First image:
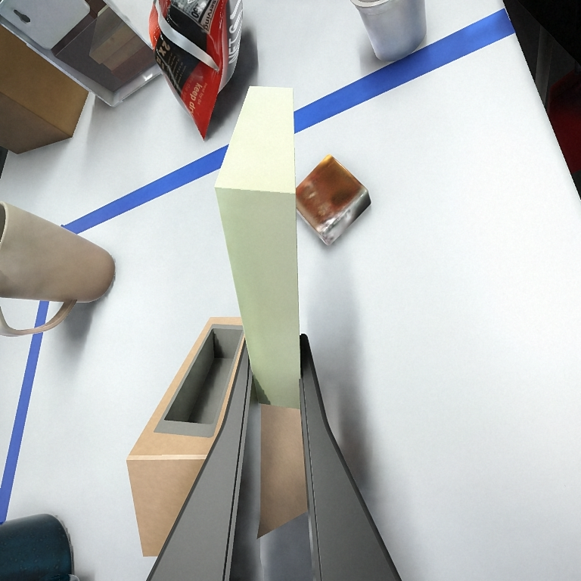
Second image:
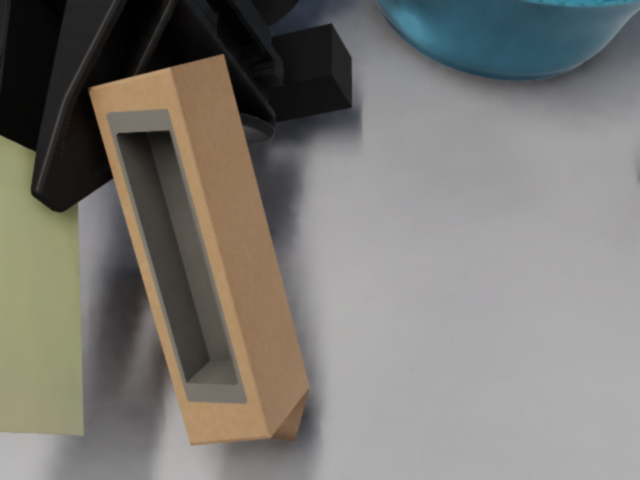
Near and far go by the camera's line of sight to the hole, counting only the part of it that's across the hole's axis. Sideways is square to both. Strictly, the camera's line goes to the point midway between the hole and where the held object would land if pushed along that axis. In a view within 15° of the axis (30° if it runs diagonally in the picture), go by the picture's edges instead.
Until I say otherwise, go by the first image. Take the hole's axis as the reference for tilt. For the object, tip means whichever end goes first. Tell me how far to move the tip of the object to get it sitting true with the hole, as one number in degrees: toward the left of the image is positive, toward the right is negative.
3°

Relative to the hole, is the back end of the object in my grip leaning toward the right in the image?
No

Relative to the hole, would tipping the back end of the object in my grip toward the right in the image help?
Yes

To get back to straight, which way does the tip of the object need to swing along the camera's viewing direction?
Toward the camera

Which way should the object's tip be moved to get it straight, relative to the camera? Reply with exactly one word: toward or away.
toward

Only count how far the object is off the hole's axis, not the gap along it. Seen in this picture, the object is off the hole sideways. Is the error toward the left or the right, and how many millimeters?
Toward the right, 29.0 mm

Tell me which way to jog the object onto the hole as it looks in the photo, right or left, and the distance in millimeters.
Left, 29.0 millimeters
